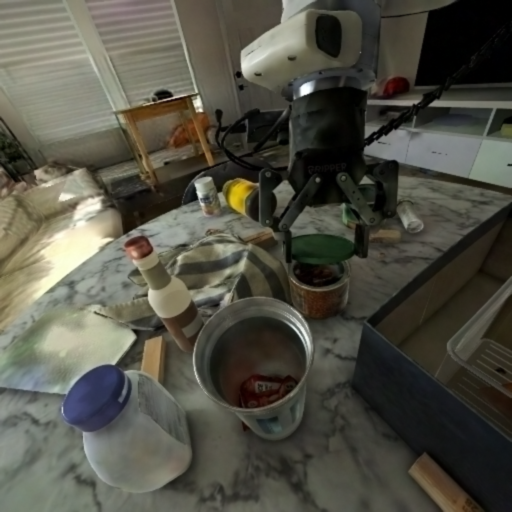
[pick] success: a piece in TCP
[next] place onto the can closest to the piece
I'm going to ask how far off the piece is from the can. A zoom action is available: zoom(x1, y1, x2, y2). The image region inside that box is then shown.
zoom(250, 190, 390, 330)
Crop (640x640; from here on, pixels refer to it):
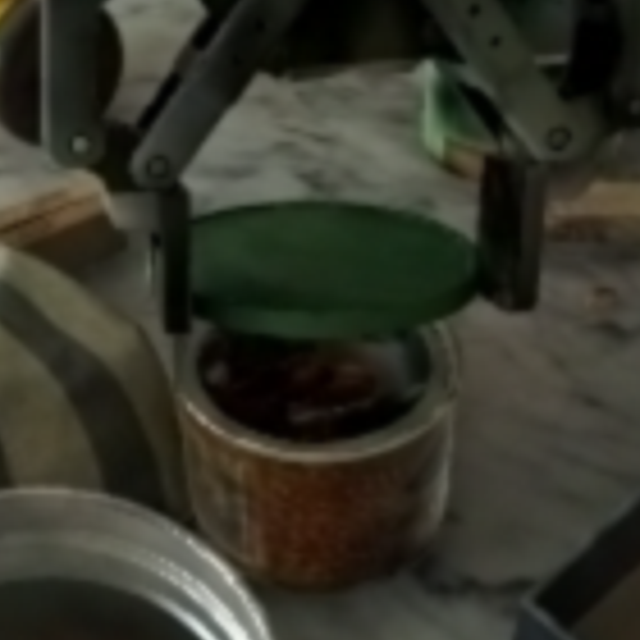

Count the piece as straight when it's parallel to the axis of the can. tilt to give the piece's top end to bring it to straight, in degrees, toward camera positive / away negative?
+17°

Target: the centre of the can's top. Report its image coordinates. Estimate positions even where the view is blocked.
[311, 351]

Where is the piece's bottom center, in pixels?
[308, 272]

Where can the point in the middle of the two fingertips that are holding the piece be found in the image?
[339, 352]

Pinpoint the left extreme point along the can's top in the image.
[168, 351]

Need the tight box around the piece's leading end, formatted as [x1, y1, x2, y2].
[149, 221, 479, 338]

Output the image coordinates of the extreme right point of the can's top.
[463, 350]

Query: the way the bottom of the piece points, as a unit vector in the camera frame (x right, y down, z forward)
[0.07, 0.92, 0.38]

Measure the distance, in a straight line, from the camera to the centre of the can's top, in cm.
34.0 cm

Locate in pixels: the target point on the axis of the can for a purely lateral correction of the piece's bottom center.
[310, 274]

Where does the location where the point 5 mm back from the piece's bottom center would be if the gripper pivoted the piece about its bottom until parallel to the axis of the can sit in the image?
[308, 258]

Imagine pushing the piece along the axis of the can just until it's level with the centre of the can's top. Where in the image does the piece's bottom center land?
[309, 349]
